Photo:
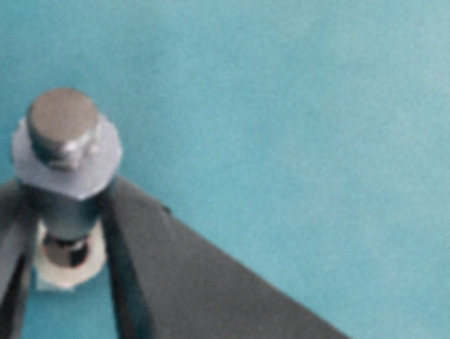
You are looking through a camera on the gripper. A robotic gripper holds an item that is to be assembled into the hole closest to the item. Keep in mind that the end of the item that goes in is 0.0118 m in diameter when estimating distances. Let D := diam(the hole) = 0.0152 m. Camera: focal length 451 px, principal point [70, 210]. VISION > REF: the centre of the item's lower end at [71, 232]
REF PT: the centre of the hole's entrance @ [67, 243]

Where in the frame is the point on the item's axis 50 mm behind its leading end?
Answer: [66, 161]
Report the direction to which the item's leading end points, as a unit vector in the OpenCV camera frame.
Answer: [0.02, 0.31, 0.95]
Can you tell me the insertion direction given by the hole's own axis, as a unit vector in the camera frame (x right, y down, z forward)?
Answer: [-0.11, 0.21, 0.97]
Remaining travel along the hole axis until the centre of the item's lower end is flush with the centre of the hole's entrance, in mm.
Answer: Hard to tell from nearly end-on: roughly 0 to 15 mm. A look from the side would settle it.
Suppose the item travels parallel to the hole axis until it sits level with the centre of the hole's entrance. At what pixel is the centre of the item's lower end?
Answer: [68, 235]
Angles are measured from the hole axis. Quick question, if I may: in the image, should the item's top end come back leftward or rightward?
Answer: It should come back 7° rightward.
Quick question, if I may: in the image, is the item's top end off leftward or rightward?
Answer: It is off 7° leftward.
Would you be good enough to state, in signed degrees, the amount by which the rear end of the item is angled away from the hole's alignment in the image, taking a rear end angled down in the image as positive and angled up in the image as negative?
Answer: -6°
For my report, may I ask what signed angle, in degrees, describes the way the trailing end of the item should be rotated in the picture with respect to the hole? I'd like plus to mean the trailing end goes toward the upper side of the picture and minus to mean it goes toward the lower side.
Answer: -6°
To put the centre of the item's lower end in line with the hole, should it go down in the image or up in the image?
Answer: Down
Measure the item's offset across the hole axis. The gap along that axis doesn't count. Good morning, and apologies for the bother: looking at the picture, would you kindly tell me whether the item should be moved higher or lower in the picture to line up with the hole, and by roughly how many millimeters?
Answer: Lower, by 2.5 mm
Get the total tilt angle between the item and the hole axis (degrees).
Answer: 10°
